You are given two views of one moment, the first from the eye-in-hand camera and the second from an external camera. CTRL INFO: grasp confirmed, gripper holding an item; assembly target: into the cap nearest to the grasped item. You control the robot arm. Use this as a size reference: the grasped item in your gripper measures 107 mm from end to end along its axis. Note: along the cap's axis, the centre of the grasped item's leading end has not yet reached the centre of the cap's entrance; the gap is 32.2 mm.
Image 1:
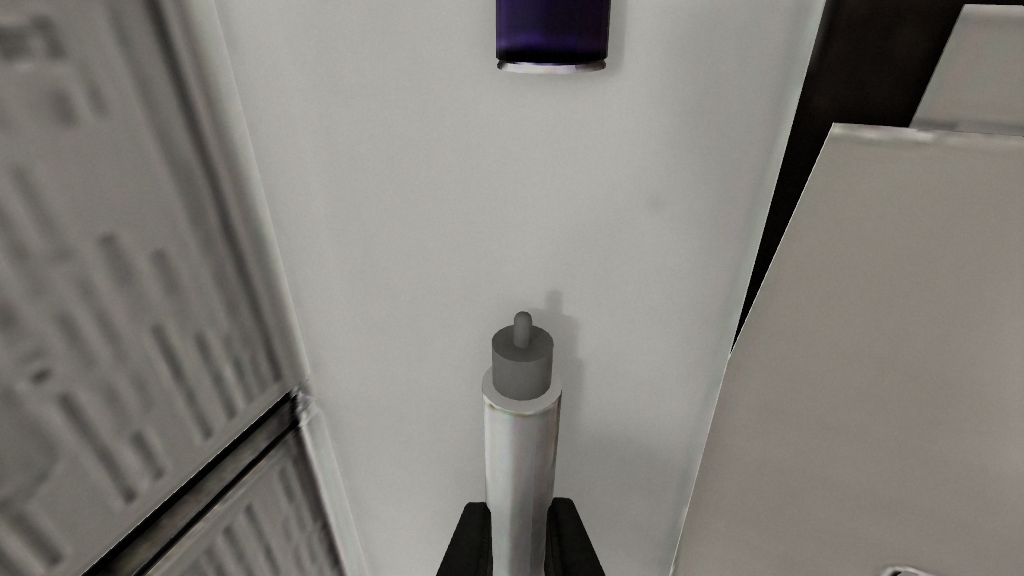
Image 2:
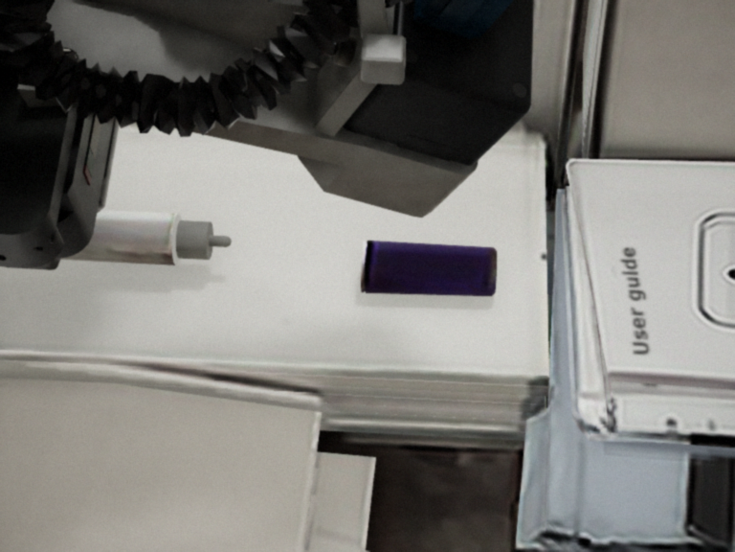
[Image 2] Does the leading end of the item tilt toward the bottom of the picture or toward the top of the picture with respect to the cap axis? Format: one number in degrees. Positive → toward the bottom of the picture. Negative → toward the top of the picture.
0

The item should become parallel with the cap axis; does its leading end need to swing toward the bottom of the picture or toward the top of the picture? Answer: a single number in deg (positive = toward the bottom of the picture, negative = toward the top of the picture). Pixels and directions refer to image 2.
0

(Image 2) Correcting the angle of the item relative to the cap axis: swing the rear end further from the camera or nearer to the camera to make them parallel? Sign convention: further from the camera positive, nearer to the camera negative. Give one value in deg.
-1

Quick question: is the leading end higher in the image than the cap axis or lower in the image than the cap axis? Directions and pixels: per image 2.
higher

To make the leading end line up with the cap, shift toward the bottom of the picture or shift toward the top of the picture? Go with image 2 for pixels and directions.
down

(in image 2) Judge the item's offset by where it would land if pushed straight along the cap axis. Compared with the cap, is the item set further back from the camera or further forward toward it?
Further forward

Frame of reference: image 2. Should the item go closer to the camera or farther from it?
Farther
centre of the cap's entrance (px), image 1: (550, 66)
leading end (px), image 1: (523, 312)
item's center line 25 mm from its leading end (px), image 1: (520, 433)
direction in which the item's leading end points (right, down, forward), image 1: [0.01, -0.85, -0.52]
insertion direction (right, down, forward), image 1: [-0.01, -0.86, -0.51]
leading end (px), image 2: (231, 241)
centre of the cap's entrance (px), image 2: (362, 266)
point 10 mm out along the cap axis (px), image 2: (321, 264)
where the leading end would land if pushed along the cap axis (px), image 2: (363, 247)
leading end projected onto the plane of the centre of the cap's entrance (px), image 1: (524, 71)

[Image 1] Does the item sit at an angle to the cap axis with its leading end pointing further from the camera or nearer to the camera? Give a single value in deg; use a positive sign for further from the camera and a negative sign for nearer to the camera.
-1
